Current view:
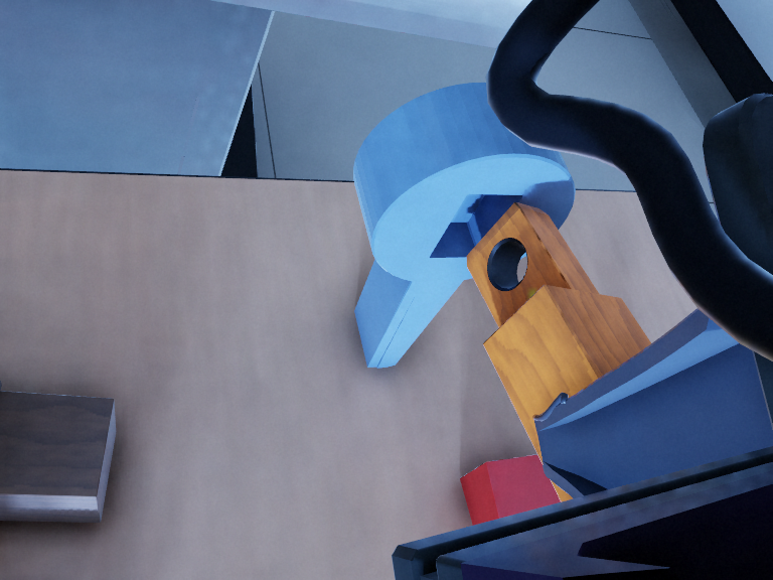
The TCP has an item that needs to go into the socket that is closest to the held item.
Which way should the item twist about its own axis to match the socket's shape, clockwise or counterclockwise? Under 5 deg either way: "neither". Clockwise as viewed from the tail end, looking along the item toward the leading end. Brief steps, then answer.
Across its leading end, its midline runs from [477, 259] to [528, 203]
Matched to the socket, that would run from [486, 259] to [518, 202]
So it's rolled about 18° clockwise
Final answer: counterclockwise
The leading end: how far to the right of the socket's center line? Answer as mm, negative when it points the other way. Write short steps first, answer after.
Leading end at [501, 232], socket at [474, 228]
Gap along the axis ≈ 1.9 mm
Pushed straight in, it lands at [499, 225]
Its miss has a component of 24.2 px right
Scale that way ≈ 4.32 px/mm
Offset = 24.2 / 4.32 = 5.6 mm
Final answer: 5.6
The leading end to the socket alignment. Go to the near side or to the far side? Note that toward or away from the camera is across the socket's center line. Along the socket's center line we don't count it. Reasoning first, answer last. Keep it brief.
Leading end at [501, 232], socket at [474, 228]
Gap along the axis ≈ 1.9 mm
Pushed straight in, it lands at [499, 225]
Its miss has a component of 6.8 px to the far side
Scale that way ≈ 2.21 px/mm
Offset = 6.8 / 2.21 = 3.1 mm
Final answer: near side
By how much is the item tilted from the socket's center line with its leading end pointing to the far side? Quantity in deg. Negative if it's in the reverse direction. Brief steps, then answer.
If it were straight, the item would be seen about 60° from end-on
It's seen about 56° from end-on
Its tail end leans 60 - 56 = 4° to the near side, so its leading end points to the far side
Final answer: 4
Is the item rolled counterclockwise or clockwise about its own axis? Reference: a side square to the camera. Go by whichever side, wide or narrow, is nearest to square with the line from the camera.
counterclockwise
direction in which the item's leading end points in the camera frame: [-0.32, -0.77, 0.56]
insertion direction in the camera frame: [-0.22, -0.85, 0.48]
